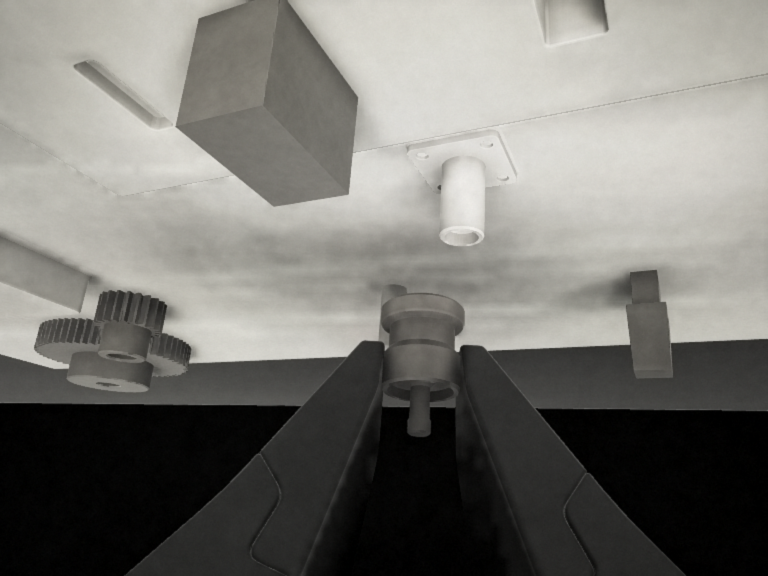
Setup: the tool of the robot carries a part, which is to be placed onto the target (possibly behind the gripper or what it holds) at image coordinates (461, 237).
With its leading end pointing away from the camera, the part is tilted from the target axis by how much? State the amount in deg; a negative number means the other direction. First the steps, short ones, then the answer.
Leading end at (422, 309)
20 mm back along its center line: (419, 421)
If it were straight, that would be at (417, 423)
The difference has a component of 1.8 px closer to the camera
At about 0.9 px/mm, that's 1.8 / 0.9 = 2.0 mm
Its tail end leans asin(2.0 / 20) = 6° that way, so its leading end points farther from the camera
Answer: 6
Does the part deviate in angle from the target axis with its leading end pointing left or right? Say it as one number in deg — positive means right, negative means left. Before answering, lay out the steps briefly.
Leading end at (422, 309)
20 mm back along its center line: (419, 421)
If it were straight, that would be at (417, 423)
The difference has a component of 2.0 px right
At about 6.07 px/mm, that's 2.0 / 6.07 = 0.3 mm
Its tail end leans asin(0.3 / 20) = 1° that way, so its leading end points left
Answer: -1
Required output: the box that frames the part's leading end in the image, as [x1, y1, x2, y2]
[381, 291, 464, 325]
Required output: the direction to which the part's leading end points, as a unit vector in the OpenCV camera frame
[0.06, -0.90, 0.44]
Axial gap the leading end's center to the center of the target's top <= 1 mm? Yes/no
no
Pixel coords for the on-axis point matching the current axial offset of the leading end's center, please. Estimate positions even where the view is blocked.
(459, 311)
